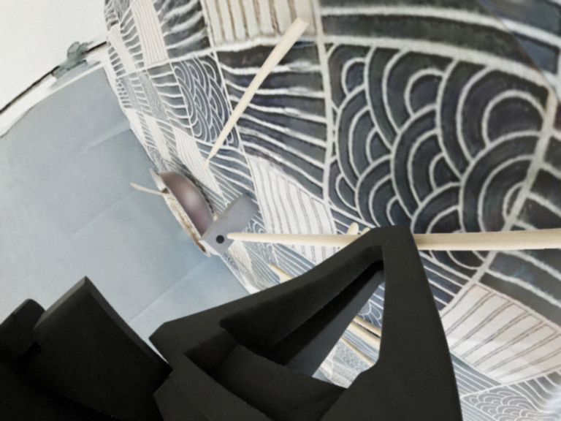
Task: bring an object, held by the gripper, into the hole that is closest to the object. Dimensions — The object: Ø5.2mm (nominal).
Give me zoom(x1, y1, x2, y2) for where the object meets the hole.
zoom(170, 190, 270, 290)
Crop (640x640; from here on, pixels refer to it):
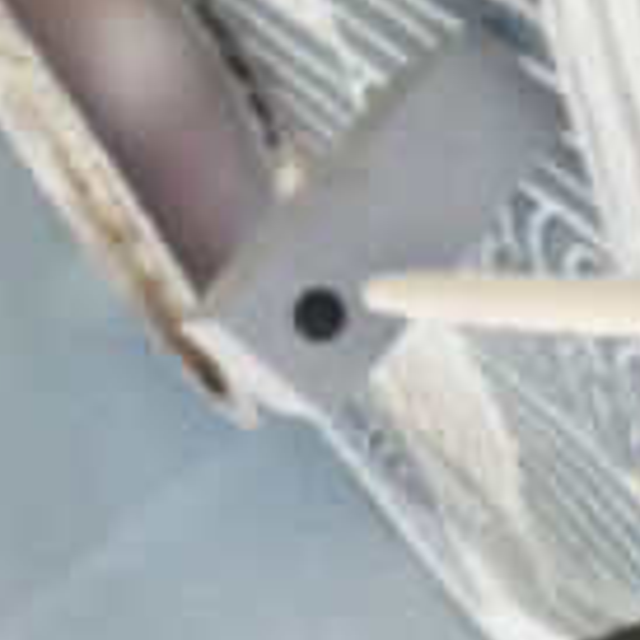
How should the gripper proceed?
Tilt the object's tail end 13° left and 3° up in the image, pivoting on its leading end. Move the object 4 mm left and 3 mm down in the image. Then guide it straight in.
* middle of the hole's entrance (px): (319, 315)
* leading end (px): (375, 292)
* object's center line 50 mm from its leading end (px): (622, 306)
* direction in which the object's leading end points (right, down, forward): [-0.61, 0.06, 0.79]
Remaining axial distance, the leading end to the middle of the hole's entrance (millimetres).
Unclear when looking along the axis: about 5 to 25 mm. A side view would settle it.
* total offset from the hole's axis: 5 mm
